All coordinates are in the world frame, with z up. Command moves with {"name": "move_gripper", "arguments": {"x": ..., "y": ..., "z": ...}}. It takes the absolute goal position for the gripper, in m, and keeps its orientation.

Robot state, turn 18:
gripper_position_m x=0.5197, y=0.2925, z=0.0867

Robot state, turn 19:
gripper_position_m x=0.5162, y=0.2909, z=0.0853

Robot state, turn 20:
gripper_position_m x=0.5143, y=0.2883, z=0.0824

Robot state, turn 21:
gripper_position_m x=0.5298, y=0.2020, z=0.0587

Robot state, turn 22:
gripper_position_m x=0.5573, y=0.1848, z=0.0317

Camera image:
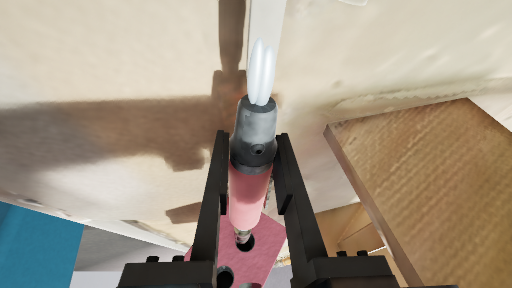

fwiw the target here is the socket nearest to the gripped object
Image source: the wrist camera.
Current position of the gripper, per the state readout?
x=0.5573, y=0.1848, z=0.0317

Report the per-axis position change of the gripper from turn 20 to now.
x=0.0430, y=-0.1035, z=-0.0507
